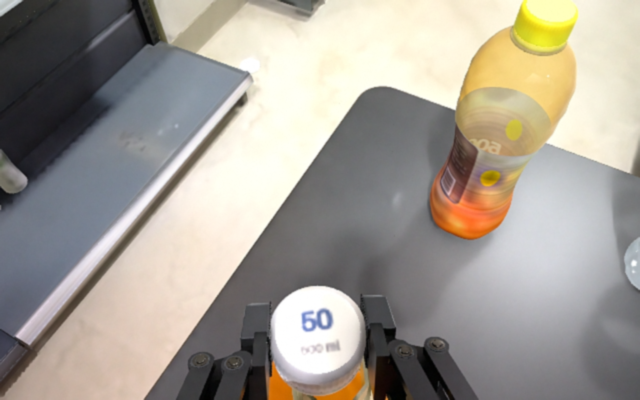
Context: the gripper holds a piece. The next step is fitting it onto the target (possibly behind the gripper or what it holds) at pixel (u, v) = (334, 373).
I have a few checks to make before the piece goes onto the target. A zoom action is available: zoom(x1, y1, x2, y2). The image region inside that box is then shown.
zoom(250, 240, 410, 400)
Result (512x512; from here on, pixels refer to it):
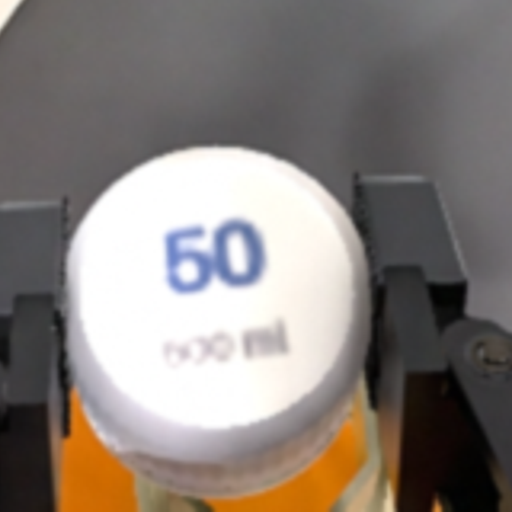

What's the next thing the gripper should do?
Move the piece 5.6 mm right and 5.8 mm toward the camera. Then push it straight on.
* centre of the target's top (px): (269, 426)
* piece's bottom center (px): (217, 346)
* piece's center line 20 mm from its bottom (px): (216, 288)
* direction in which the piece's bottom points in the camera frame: [0.00, 0.54, 0.84]

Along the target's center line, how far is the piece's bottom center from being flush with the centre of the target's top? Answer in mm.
Can't tell exactly from nearly end-on: about 2 to 22 mm. A side view would help.
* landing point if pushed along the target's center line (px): (219, 377)
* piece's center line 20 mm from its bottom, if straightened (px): (212, 286)
